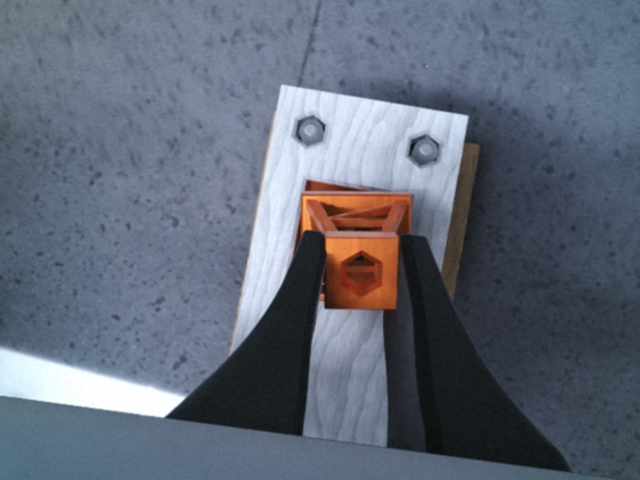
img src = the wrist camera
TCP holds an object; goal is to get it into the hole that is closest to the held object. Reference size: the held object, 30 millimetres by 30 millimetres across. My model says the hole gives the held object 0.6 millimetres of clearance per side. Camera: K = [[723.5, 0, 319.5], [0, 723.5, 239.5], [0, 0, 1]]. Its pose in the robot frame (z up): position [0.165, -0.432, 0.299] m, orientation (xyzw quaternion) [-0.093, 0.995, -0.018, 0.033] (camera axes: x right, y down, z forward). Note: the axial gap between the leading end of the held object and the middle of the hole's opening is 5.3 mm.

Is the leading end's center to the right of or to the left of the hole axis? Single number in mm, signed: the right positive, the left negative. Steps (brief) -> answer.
Leading end at (354, 243), hole at (348, 239)
Gap along the axis ≈ 5.3 mm
Pushed straight in, it lands at (354, 244)
Its miss has a component of 5.9 px to the right
Scale that way ≈ 3.42 px/mm
Offset = 5.9 / 3.42 = 1.7 mm
Answer: 1.7
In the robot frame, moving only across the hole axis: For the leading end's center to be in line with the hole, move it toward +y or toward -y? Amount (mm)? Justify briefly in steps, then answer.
Move to the right ≈ -1.7 mm, along [-0.98, -0.19, 0.00]
Move toward the bottom of the picture ≈ -1.3 mm, along [-0.19, 0.98, 0.00]
y: -1.7 × -0.19 + -1.3 × 0.98 = -1.0 mm
Answer: -y, 1.0 mm
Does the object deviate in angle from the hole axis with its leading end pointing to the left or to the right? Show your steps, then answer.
Leading end at (354, 243)
30 mm back along its center line: (359, 264)
If it were straight, that would be at (352, 239)
The difference has a component of 6.8 px to the right
At about 4.1 px/mm, that's 6.8 / 4.1 = 1.7 mm
Its rear end leans asin(1.7 / 30) = 3° that way, so its leading end points to the left
Answer: left
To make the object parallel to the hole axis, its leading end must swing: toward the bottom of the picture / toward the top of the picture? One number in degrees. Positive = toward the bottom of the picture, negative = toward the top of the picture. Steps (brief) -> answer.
Leading end at (354, 243)
30 mm back along its center line: (359, 264)
If it were straight, that would be at (352, 239)
The difference has a component of 25.3 px toward the bottom of the picture
At about 4.1 px/mm, that's 25.3 / 4.1 = 6.2 mm
Its rear end leans asin(6.2 / 30) = 12° that way, so its leading end points toward the top of the picture
Answer: 12
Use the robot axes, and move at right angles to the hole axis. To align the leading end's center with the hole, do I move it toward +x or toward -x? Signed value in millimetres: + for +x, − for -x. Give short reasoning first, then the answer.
Move to the right ≈ -1.7 mm, along [-0.98, -0.19, 0.00]
Move toward the bottom of the picture ≈ -1.3 mm, along [-0.19, 0.98, 0.00]
x: -1.7 × -0.98 + -1.3 × -0.19 = 1.9 mm
Answer: 1.9
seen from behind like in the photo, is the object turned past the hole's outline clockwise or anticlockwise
anticlockwise
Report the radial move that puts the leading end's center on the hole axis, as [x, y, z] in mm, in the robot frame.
[1.9, -1.0, 0.0]
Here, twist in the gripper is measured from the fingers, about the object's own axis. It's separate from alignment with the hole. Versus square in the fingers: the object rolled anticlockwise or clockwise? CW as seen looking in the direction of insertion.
anticlockwise
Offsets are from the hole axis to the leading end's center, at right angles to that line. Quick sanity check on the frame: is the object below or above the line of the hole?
Below
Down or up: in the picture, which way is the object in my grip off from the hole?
down
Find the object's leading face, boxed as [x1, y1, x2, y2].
[301, 190, 408, 295]
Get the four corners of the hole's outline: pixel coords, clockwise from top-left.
(304, 176), (412, 195), (393, 303), (285, 283)
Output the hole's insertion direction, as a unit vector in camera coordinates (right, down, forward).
[0.06, 0.04, 1.00]
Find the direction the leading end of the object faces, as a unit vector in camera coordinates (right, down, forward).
[0.01, -0.16, 0.99]
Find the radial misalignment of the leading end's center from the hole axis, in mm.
2.2 mm
